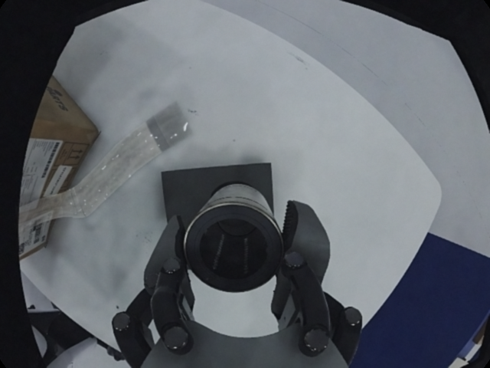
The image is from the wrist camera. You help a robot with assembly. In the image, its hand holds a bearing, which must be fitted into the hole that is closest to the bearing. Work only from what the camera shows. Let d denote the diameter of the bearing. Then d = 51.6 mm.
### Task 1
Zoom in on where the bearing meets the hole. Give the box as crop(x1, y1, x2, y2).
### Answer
crop(180, 150, 300, 270)
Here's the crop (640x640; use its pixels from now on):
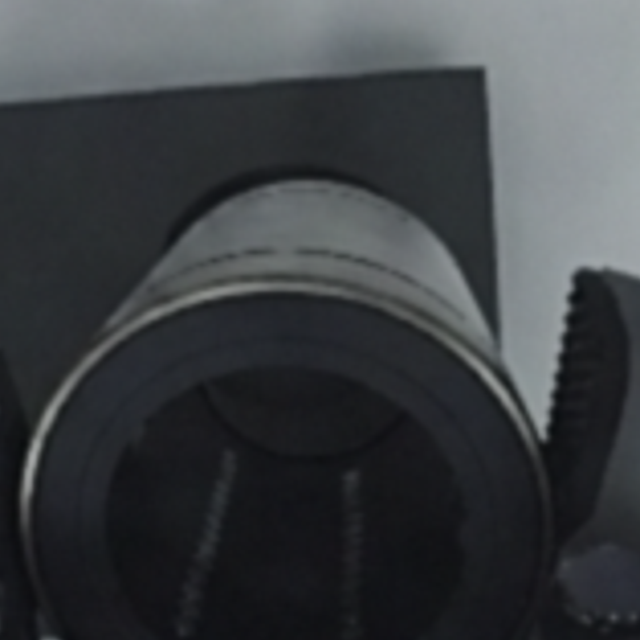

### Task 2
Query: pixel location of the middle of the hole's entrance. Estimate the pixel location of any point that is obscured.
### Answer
(293, 316)

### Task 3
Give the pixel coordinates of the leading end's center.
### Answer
(309, 348)

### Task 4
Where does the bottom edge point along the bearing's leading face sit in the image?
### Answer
(310, 503)

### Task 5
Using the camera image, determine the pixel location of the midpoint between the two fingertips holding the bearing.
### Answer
(284, 377)

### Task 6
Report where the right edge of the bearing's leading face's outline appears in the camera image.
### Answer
(476, 347)

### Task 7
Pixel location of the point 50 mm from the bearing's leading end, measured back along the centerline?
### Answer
(293, 468)

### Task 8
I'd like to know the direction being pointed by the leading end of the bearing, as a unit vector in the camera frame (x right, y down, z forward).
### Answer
[0.00, -0.12, 0.99]

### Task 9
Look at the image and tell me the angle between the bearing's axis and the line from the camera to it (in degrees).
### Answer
16°

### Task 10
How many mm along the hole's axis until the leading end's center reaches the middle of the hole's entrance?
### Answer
Unclear when looking along the axis: roughly 20 to 42 mm. A look from the side would settle it.

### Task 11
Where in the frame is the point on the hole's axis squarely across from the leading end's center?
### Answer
(299, 371)

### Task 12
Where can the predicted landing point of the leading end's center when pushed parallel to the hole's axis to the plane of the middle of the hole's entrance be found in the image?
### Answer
(301, 297)

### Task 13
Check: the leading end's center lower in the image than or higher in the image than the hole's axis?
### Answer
Higher

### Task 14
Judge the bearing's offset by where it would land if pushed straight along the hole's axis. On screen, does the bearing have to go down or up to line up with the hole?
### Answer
Down

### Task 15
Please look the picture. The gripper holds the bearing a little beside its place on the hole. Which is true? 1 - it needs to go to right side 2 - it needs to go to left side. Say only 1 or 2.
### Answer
2

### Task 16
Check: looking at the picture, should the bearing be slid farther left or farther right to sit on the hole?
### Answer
Farther left

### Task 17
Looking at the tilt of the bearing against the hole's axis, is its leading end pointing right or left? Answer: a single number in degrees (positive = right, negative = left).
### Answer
4

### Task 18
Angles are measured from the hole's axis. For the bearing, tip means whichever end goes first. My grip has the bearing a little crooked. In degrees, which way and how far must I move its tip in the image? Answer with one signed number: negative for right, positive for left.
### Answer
4°
